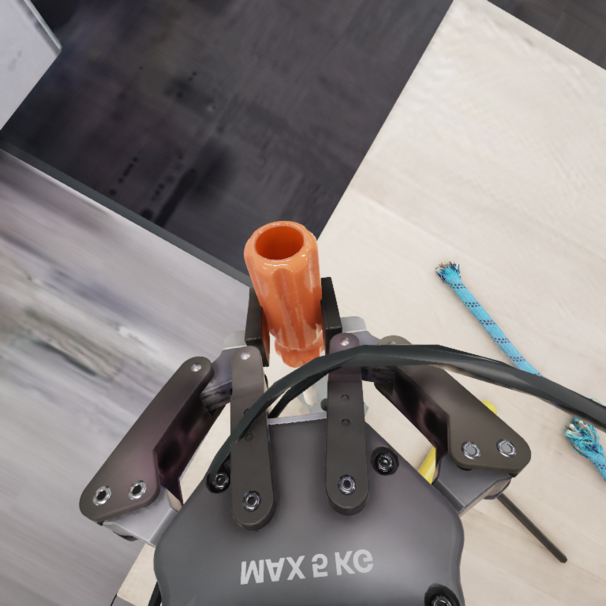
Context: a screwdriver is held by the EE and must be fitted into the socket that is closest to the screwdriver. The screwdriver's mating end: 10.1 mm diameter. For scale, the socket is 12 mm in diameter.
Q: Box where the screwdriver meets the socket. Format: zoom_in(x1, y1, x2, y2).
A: zoom_in(260, 360, 360, 460)
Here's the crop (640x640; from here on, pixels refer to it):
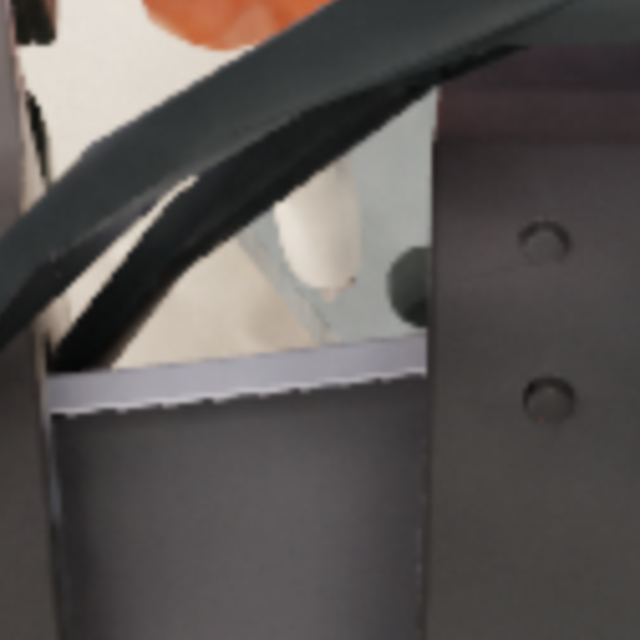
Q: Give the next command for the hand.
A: Swing the screwdriver's rear end 5 deg down in the image, pivoting on its leading end. Move the screwdriver 12 mm right and 6 mm up in the image. Then push it straight in.
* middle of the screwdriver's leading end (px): (333, 287)
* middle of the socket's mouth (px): (428, 286)
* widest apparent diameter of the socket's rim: 86 px
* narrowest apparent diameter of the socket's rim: 84 px
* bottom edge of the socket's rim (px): (430, 329)
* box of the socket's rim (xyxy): [386, 244, 471, 329]
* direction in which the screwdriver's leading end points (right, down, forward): [0.09, 0.58, 0.81]
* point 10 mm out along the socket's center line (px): (426, 269)
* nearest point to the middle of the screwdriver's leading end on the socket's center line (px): (423, 241)
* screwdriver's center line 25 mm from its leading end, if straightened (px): (319, 238)
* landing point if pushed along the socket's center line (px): (345, 329)
